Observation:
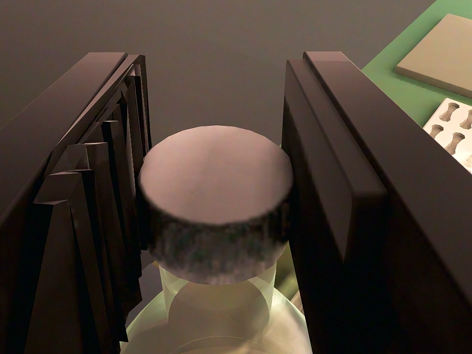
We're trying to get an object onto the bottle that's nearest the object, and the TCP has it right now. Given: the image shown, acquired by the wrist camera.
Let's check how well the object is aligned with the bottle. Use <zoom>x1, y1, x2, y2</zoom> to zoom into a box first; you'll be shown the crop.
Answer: <zoom>140, 94, 400, 354</zoom>
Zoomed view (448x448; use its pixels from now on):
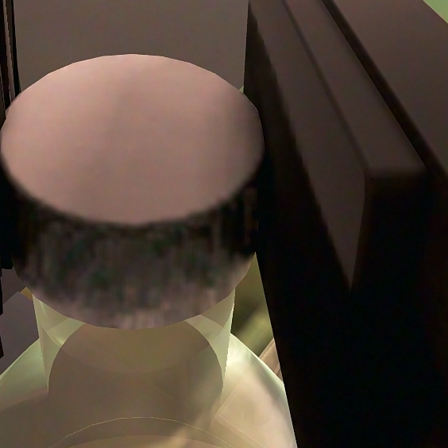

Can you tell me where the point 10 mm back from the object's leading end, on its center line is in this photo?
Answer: [132, 159]

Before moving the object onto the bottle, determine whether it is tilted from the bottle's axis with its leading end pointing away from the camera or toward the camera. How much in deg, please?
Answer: Toward, 2.4°

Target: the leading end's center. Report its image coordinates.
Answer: [132, 233]

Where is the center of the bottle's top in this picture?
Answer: [134, 282]

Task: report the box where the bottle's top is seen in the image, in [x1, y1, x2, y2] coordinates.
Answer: [32, 207, 235, 372]

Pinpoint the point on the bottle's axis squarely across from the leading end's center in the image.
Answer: [133, 232]

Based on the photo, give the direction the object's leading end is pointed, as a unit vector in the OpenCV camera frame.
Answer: [-0.02, 0.76, 0.65]

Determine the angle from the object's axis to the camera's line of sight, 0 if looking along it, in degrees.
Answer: 42.7°

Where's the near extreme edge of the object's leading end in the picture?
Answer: [134, 336]

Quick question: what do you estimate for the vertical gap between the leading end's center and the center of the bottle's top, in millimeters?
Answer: 8.4 mm

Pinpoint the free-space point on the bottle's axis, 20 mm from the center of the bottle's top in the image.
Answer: [131, 149]

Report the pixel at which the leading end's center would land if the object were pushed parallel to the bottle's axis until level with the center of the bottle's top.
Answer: [133, 283]

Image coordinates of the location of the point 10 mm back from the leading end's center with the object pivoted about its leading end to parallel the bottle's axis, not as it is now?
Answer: [131, 163]
